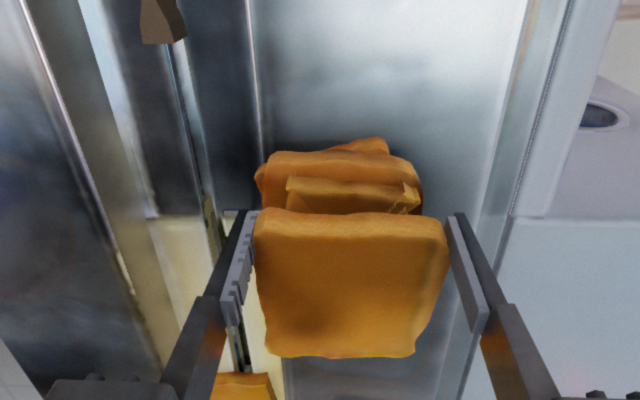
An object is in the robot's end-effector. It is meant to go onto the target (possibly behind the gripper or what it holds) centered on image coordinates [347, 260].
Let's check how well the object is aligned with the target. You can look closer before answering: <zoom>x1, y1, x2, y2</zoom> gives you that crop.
<zoom>270, 130, 540, 400</zoom>
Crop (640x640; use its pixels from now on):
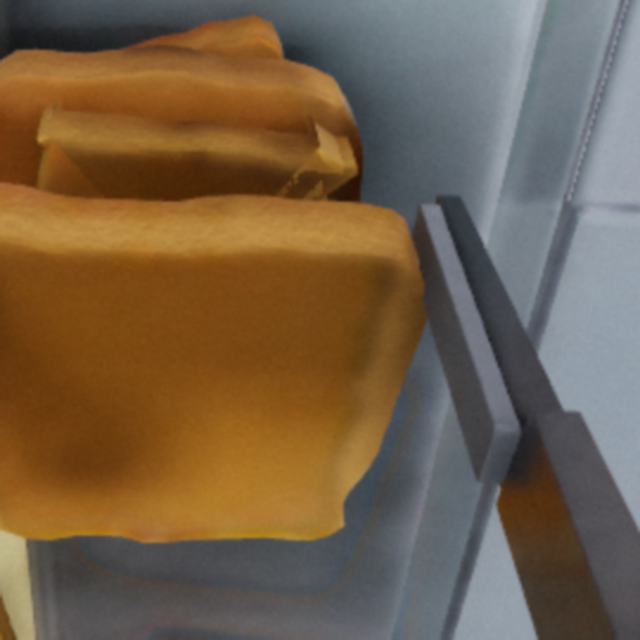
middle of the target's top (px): [184, 310]
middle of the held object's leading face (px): [178, 363]
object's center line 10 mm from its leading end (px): [178, 407]
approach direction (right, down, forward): [0.05, -0.53, 0.85]
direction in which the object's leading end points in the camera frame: [0.04, -0.66, 0.75]
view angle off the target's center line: 41°
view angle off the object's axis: 53°
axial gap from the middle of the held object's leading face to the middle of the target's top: 10.9 mm
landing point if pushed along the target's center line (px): [177, 324]

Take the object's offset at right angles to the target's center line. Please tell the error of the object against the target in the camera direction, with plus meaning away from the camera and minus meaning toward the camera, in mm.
+3.8 mm

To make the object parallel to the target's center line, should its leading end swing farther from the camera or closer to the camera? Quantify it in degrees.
farther, 9°

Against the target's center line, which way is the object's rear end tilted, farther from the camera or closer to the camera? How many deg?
farther, 9°
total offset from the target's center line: 4.0 mm
